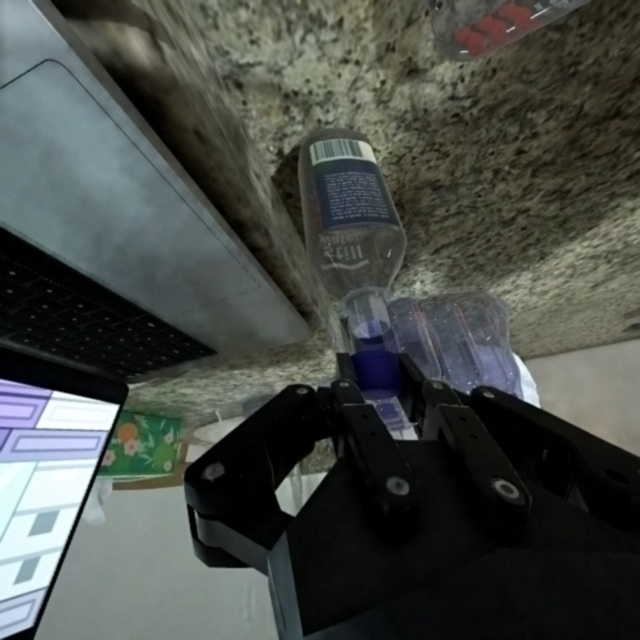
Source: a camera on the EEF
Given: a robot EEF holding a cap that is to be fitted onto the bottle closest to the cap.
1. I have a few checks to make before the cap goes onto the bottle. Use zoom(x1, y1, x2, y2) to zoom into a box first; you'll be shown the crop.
zoom(300, 300, 410, 410)
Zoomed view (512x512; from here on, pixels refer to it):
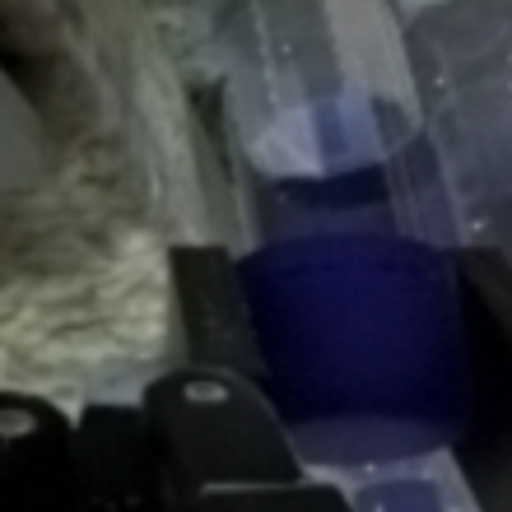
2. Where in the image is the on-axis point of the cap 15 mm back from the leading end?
(346, 396)
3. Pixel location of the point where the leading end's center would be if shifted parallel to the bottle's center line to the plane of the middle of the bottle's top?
(309, 159)
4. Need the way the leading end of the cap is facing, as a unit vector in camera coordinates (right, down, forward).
[0.00, -0.86, 0.50]
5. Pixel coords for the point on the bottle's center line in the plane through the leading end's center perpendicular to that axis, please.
(361, 258)
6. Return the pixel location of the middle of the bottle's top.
(332, 137)
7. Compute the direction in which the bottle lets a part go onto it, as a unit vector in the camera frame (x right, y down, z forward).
[-0.11, -0.86, 0.51]
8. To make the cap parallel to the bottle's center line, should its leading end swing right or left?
Left
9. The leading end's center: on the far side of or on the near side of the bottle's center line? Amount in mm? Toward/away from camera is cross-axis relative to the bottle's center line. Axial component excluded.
5.0 mm to the far side
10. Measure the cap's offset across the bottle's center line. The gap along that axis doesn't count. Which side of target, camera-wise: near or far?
Far.
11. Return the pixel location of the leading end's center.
(335, 278)
